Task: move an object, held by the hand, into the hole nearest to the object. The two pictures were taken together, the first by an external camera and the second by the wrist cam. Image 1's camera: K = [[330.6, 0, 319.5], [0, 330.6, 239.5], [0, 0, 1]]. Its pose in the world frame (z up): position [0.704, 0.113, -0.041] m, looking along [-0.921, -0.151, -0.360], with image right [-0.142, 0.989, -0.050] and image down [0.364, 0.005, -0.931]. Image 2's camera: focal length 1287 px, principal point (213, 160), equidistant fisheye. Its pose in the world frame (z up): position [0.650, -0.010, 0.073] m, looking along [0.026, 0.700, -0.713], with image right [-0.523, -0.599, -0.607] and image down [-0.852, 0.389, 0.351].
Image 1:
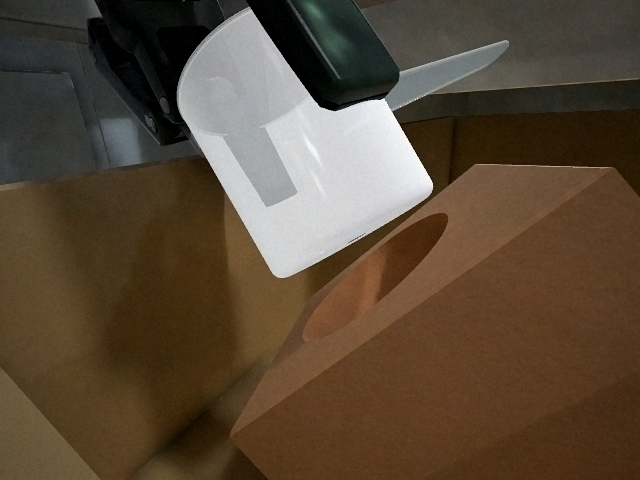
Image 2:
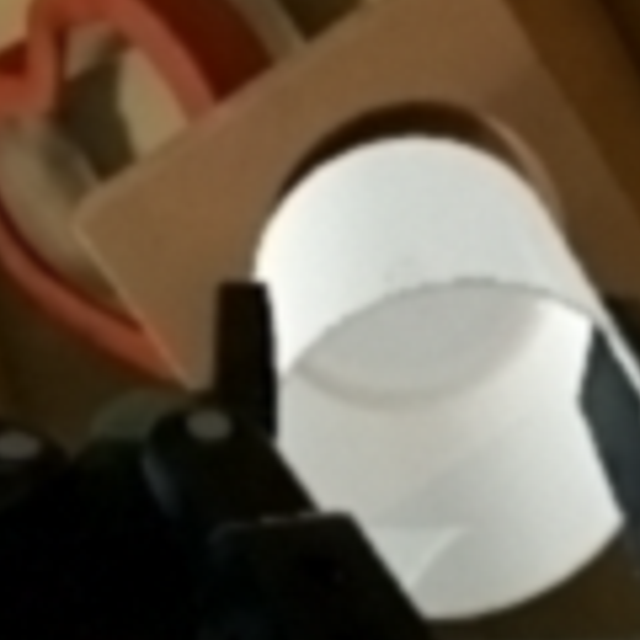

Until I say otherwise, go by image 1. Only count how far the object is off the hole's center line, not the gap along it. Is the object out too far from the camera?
No

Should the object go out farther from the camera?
Yes

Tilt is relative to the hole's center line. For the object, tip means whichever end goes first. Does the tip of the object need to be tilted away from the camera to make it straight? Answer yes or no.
yes

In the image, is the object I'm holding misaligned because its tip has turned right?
No

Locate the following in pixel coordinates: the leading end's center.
(356, 239)

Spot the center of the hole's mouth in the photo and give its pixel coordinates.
(370, 273)

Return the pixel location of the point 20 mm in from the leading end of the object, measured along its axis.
(317, 171)

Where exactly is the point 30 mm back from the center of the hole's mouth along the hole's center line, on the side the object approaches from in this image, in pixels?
(293, 186)

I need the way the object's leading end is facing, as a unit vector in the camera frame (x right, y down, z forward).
[0.49, 0.87, -0.09]

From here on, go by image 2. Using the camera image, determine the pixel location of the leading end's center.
(406, 274)

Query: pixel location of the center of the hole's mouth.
(418, 254)

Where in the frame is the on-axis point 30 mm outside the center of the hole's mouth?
(458, 300)

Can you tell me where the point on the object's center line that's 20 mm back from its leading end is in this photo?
(424, 341)

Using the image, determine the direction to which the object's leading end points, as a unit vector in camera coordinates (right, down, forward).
[0.02, -0.36, 0.93]

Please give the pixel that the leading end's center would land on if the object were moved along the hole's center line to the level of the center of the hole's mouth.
(396, 261)

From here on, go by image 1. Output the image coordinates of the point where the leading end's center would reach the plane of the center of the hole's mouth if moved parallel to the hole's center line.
(380, 267)

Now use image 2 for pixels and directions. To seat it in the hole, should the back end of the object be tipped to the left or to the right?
right
